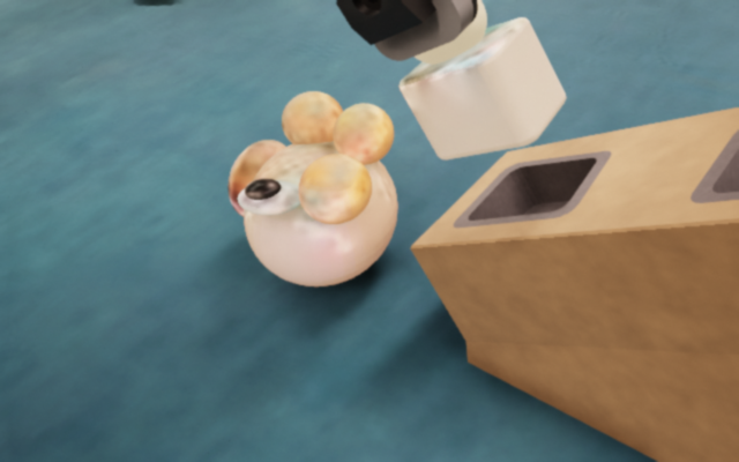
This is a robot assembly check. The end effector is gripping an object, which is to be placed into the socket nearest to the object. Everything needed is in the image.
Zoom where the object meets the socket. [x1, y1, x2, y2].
[309, 0, 739, 430]
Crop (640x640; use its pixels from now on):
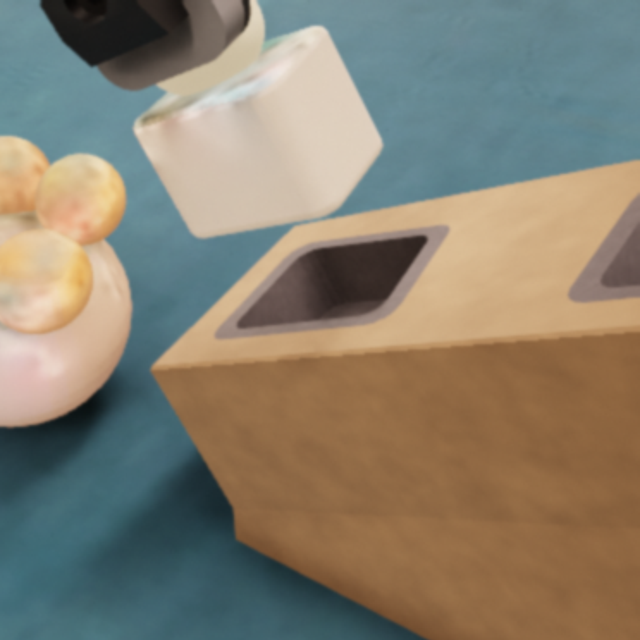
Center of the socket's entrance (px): [336, 279]
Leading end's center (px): [294, 192]
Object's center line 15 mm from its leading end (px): [246, 101]
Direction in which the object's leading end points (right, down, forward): [0.50, 0.80, 0.33]
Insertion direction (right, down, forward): [0.50, 0.81, 0.31]
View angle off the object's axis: 72 degrees
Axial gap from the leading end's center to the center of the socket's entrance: 22 mm
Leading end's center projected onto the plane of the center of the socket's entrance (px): [361, 318]
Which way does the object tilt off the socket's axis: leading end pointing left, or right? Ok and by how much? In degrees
0 degrees
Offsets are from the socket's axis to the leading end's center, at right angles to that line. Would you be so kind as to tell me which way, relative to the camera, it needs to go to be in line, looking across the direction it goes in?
Away from the camera
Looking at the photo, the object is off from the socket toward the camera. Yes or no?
Yes
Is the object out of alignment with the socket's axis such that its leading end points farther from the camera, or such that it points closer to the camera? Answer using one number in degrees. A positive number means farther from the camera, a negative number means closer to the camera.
1
